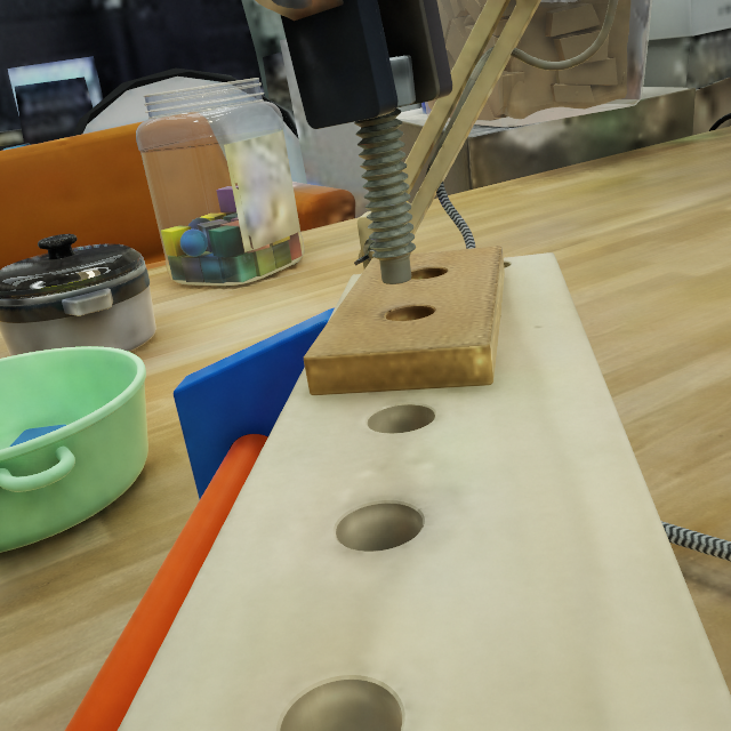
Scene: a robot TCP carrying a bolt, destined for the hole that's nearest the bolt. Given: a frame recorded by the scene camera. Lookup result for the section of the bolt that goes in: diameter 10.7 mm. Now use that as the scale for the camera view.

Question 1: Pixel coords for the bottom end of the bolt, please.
(397, 280)
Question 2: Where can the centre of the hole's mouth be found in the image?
(409, 312)
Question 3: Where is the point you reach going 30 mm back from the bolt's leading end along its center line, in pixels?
(382, 157)
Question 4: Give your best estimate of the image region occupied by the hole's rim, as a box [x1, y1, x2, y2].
[385, 304, 434, 320]
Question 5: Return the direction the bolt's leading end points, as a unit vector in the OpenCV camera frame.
[0.13, 0.92, 0.36]
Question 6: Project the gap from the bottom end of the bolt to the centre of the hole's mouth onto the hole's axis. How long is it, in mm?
7.8 mm
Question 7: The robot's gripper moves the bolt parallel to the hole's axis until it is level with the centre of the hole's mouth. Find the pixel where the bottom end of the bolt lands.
(401, 311)
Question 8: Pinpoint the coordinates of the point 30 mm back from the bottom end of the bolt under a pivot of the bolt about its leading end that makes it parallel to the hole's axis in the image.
(380, 157)
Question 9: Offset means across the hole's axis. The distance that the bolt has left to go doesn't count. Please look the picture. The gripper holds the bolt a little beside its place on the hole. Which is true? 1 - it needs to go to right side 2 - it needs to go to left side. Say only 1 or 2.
1
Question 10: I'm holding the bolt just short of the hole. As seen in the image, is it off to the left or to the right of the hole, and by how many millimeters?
To the left, 2.1 mm
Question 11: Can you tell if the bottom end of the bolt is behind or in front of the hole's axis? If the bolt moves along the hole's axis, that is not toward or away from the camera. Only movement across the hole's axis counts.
Behind
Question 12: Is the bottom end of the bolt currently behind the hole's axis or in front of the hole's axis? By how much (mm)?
Behind, 2.2 mm
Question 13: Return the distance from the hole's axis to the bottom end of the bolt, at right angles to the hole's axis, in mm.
3.1 mm
